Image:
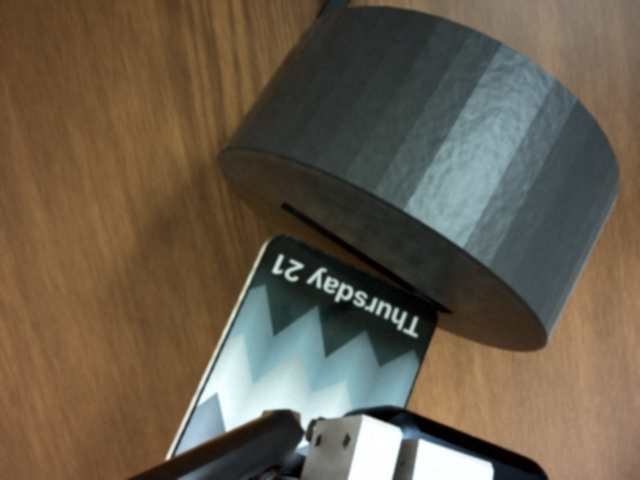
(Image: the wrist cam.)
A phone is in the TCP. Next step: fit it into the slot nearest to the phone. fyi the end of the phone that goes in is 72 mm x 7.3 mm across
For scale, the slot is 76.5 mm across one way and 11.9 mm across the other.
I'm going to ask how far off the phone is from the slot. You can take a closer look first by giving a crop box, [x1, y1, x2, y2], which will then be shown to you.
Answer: [210, 50, 580, 420]
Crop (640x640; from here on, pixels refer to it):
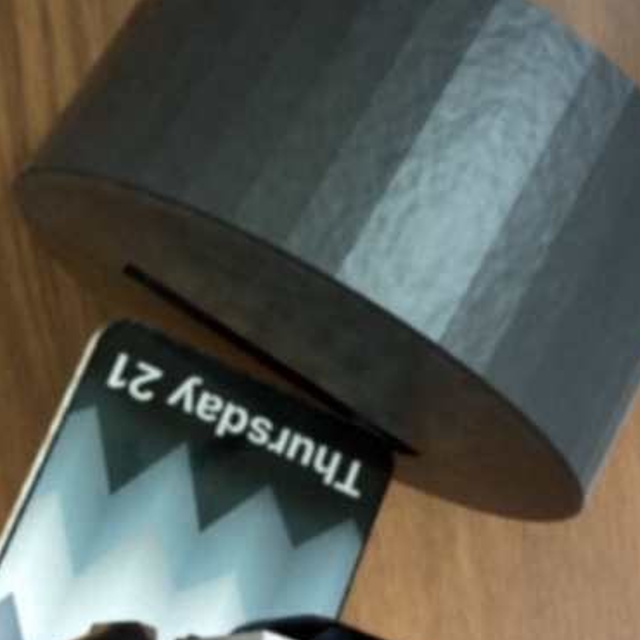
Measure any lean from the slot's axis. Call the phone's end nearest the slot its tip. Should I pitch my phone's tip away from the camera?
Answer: Yes.
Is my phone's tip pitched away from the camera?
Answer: No.
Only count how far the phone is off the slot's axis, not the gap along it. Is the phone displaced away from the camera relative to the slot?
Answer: No
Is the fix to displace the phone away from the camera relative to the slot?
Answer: Yes
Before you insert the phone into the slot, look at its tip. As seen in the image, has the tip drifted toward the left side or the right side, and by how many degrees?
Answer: The left side, 7.9 degrees
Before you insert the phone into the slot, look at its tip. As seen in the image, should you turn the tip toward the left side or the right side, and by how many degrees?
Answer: The right side, 7.9 degrees
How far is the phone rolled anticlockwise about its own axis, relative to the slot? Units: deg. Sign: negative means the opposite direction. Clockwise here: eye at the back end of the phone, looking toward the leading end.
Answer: -2.2
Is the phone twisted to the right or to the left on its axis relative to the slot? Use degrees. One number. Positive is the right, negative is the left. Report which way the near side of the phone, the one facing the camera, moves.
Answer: 2.2
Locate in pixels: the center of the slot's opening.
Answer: (271, 363)
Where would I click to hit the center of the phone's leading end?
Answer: (259, 377)
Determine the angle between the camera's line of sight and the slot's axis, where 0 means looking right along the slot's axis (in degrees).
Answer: 77.5 degrees
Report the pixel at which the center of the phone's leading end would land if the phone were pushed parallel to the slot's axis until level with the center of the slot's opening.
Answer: (270, 359)
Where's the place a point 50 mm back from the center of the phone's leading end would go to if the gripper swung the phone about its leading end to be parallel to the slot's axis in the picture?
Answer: (136, 585)
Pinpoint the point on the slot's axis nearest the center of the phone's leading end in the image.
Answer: (261, 381)
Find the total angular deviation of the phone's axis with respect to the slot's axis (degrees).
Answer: 8.1 degrees
